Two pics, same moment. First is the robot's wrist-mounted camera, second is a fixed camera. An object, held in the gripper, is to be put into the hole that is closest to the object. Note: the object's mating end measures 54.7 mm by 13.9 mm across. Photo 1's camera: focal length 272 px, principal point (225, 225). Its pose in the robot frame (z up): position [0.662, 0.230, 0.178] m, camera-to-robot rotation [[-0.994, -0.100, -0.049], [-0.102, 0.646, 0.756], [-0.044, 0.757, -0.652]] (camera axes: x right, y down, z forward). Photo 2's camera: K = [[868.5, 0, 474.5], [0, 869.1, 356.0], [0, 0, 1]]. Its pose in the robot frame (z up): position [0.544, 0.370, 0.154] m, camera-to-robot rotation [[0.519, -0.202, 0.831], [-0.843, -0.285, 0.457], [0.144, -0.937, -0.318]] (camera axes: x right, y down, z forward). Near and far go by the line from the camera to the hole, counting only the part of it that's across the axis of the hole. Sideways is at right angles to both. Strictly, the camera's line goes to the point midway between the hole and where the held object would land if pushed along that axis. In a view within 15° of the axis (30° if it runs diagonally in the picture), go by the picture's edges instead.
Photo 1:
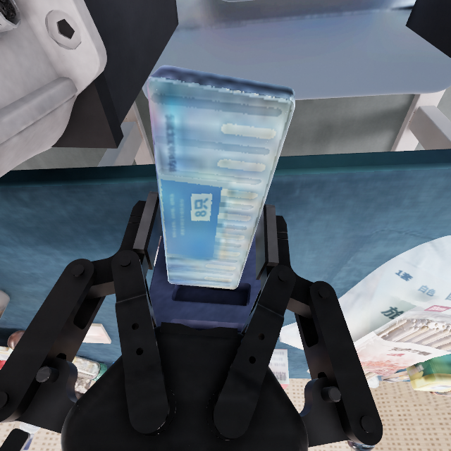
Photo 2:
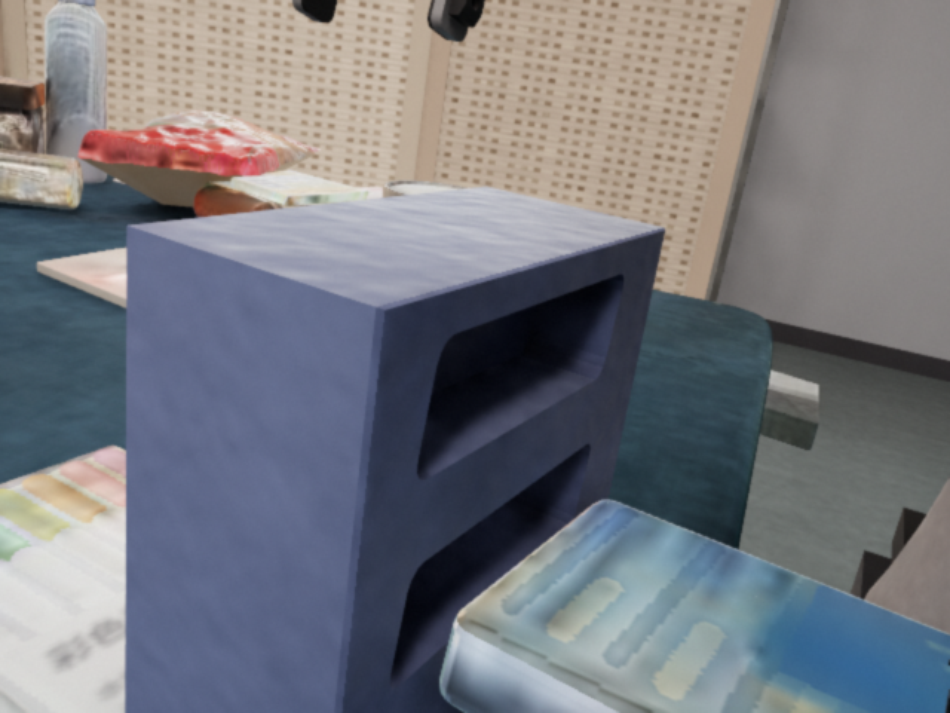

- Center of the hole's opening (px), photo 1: (212, 291)
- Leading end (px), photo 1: (205, 279)
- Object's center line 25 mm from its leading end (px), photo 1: (207, 262)
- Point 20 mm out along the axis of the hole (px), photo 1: (214, 278)
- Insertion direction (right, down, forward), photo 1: [-0.10, 0.65, 0.76]
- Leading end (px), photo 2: (522, 580)
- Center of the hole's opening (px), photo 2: (505, 548)
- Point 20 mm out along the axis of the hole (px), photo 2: (619, 599)
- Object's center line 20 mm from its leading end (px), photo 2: (630, 632)
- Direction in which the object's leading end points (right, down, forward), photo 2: [-0.84, -0.29, 0.47]
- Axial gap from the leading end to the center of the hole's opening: 0.12 cm
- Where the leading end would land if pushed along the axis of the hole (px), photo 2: (516, 578)
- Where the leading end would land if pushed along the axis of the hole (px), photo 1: (205, 280)
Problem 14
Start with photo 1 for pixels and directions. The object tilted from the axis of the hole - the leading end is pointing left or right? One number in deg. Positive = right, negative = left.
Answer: -1
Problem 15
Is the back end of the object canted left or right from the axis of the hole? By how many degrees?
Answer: 1° right
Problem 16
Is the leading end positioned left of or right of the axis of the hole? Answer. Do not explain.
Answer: Left
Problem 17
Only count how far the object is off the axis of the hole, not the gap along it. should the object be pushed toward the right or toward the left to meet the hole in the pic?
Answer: toward the right
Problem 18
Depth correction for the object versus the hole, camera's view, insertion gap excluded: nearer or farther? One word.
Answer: nearer
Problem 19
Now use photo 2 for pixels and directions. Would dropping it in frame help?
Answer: No
